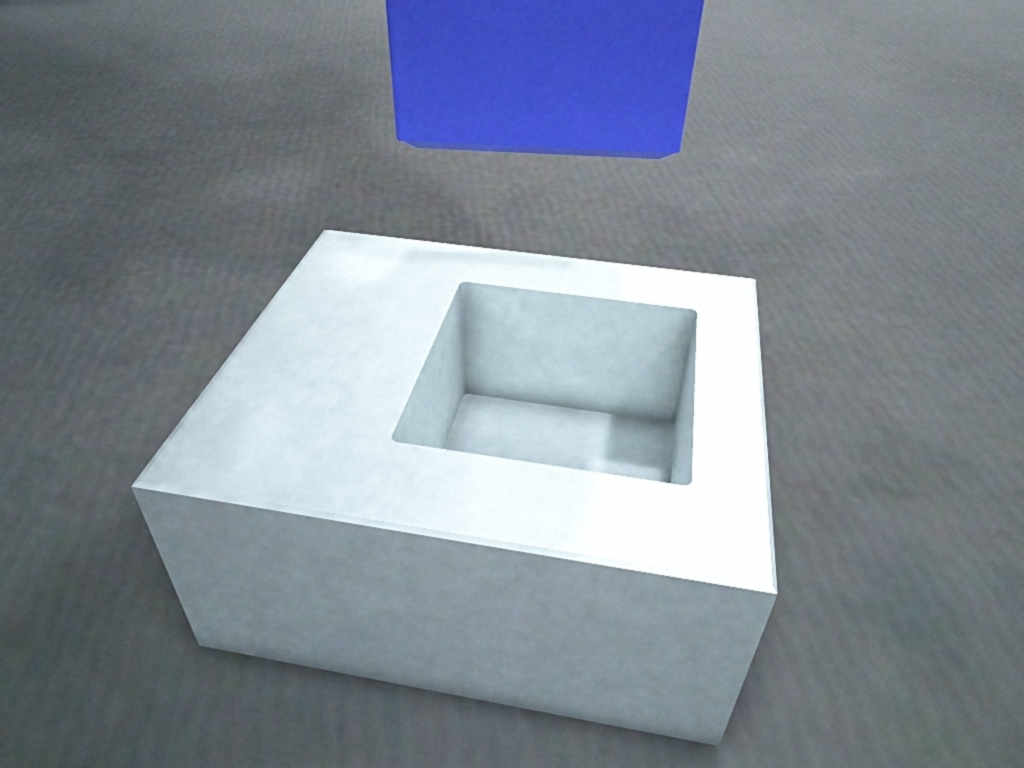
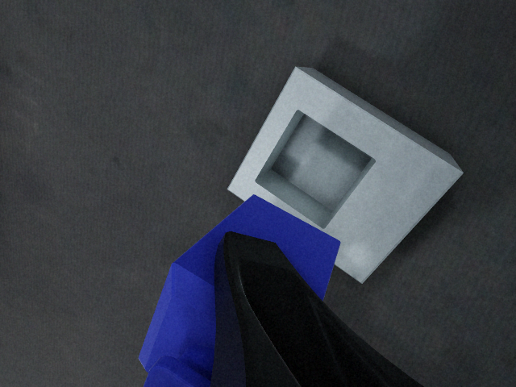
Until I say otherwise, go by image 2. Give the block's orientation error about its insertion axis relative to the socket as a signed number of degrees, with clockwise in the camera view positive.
-7°

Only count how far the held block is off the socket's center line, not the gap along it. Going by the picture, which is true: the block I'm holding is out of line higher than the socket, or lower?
lower

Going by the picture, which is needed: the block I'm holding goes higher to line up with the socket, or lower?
higher

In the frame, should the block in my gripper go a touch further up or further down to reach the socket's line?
up

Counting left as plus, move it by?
-7.6 mm

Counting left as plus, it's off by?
7.6 mm

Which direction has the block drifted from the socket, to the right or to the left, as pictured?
It has drifted to the left.
